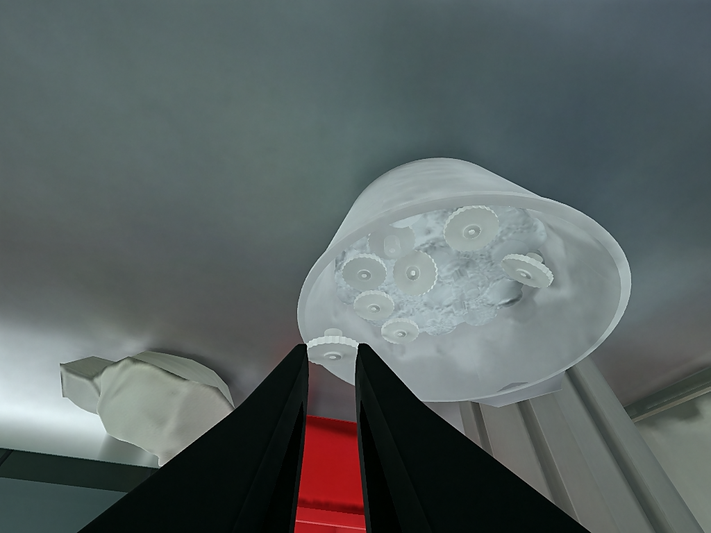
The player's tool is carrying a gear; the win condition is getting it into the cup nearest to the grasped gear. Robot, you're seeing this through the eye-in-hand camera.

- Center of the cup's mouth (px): [447, 334]
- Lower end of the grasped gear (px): [333, 332]
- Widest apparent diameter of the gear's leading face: 18 px
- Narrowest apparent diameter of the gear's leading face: 8 px
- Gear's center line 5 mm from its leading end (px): [332, 348]
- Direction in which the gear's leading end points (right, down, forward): [-0.03, -0.76, 0.65]
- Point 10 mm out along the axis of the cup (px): [454, 364]
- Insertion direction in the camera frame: [0.06, -0.65, 0.76]
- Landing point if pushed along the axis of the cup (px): [334, 322]
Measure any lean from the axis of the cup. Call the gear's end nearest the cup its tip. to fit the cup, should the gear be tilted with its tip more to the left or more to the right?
right
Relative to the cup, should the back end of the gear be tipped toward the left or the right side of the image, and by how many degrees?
Toward the left side, 4 degrees
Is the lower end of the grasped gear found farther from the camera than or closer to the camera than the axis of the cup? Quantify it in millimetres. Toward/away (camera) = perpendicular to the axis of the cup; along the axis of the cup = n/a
7.1 mm closer
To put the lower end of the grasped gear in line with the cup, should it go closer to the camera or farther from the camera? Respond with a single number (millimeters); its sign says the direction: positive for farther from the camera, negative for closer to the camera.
+7.1
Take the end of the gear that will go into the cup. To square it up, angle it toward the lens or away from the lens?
Away from the lens
